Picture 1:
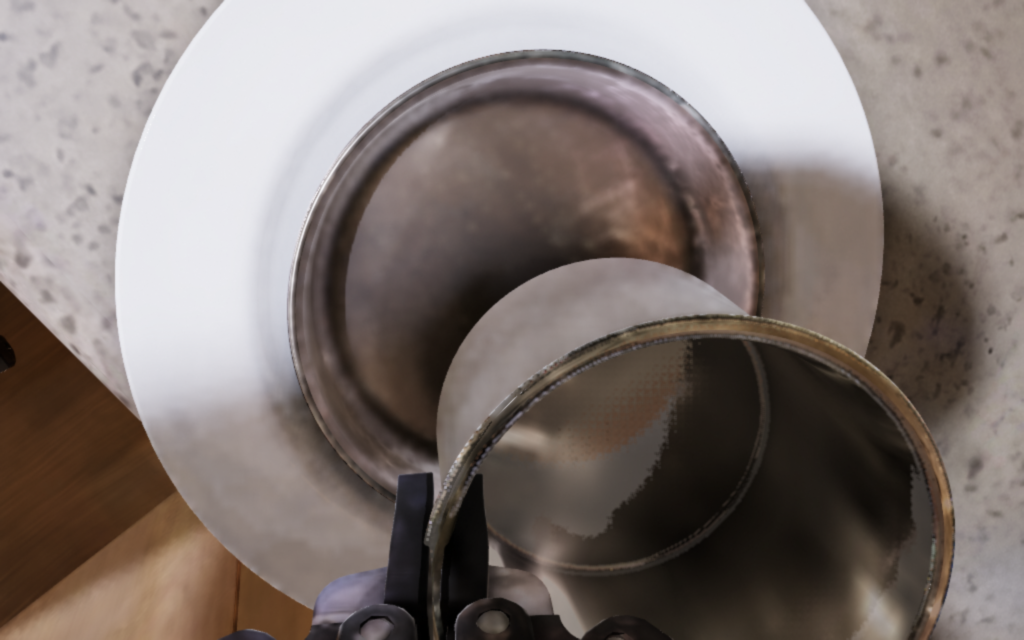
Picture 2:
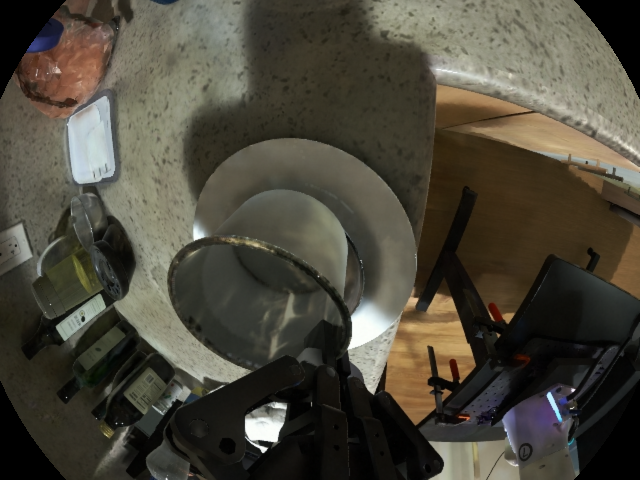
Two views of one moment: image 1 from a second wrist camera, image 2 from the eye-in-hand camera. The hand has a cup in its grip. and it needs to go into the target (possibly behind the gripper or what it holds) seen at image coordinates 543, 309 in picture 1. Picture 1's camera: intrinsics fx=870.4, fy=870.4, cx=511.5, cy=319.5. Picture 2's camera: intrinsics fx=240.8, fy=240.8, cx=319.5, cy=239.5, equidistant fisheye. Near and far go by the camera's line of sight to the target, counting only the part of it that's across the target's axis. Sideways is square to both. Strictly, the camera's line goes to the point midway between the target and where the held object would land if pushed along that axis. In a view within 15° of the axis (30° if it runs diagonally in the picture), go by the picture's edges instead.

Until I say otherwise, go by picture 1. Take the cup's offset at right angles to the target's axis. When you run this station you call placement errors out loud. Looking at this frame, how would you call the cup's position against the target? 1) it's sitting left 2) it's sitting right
2
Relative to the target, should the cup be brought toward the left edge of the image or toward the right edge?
It should be brought toward the left edge.
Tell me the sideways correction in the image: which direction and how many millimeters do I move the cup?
Left, 15 mm
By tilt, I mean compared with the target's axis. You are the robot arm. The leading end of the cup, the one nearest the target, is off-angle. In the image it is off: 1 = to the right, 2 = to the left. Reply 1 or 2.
1
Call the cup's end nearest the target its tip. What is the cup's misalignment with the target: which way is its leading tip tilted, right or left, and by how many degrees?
Right, 9 degrees
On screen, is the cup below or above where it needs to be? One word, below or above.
below
